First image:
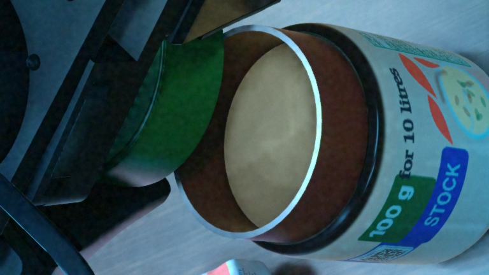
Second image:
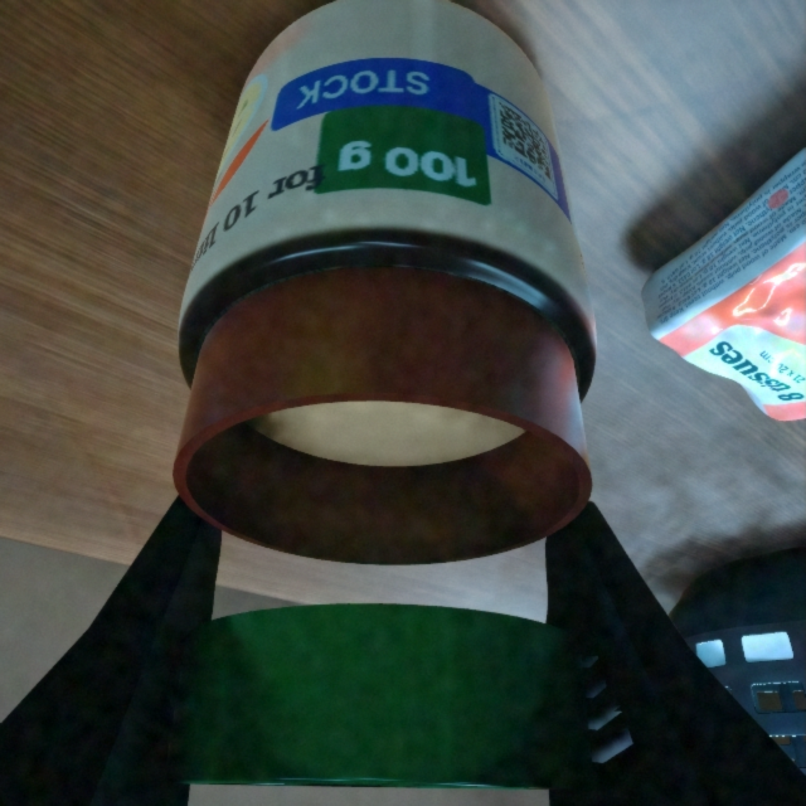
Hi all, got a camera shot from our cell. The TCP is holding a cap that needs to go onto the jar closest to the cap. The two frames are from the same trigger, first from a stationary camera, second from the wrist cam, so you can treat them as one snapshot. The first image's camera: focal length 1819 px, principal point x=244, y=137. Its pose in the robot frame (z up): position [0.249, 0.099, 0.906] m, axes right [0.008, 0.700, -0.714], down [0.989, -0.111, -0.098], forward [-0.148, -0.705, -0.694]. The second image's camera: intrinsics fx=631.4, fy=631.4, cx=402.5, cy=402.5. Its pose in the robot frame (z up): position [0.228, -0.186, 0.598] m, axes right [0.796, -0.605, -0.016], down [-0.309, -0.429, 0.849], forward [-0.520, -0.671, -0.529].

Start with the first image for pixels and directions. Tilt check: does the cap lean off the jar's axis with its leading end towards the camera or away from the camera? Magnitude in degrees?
0 degrees
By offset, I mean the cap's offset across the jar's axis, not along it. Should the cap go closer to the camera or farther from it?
Closer
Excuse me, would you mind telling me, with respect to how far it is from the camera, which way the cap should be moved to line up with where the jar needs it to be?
Nearer the camera
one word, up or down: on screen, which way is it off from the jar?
up
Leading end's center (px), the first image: x=141, y=67
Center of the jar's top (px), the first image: x=242, y=131
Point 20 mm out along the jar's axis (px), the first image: x=189, y=123
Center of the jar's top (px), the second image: x=383, y=502
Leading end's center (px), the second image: x=383, y=650
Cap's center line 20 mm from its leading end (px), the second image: x=380, y=782
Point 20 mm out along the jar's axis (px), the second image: x=378, y=646
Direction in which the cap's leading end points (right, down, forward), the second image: [0.01, -0.85, 0.52]
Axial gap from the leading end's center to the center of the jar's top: 14.6 mm
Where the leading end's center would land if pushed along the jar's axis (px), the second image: x=386, y=569
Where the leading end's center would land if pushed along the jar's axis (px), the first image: x=180, y=73
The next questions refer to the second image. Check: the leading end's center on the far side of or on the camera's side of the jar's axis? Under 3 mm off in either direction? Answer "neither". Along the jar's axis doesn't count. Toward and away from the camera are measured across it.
Far side
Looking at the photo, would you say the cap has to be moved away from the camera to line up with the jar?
No
